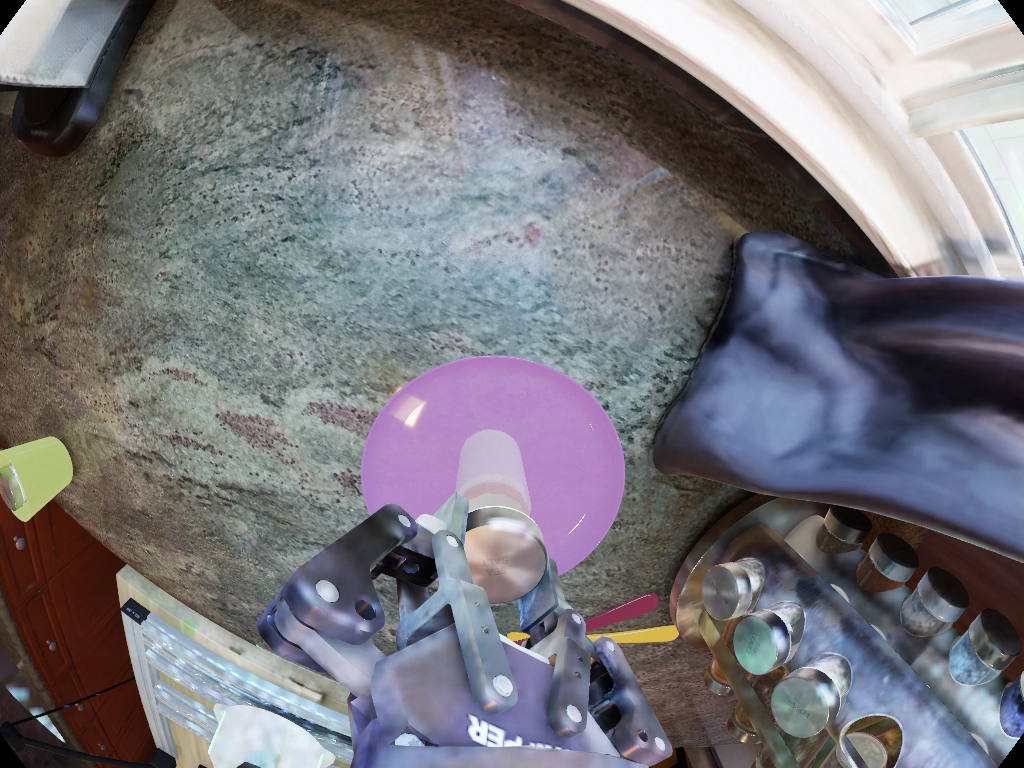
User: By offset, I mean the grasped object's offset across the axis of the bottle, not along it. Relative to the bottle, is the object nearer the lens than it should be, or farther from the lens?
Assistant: Nearer
